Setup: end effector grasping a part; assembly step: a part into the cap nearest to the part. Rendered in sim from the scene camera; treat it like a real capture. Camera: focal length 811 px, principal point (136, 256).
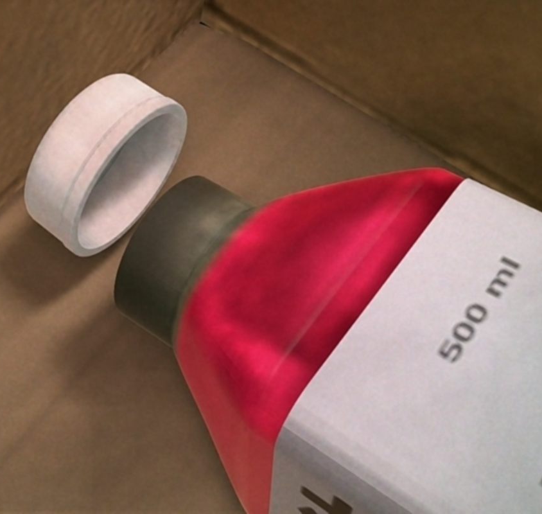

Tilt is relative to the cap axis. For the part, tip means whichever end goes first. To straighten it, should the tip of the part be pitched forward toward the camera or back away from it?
The tip should be pitched forward toward the camera.
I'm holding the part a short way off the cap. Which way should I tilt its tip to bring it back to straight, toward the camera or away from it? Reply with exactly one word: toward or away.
toward
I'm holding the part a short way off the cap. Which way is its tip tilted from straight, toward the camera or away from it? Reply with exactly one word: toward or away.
away
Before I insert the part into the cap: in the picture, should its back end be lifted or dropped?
Dropped
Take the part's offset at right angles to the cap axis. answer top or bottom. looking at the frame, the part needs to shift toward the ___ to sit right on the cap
top
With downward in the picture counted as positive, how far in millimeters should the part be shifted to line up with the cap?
-7.2 mm
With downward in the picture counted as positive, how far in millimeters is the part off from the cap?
+7.2 mm
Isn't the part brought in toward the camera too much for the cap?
Yes
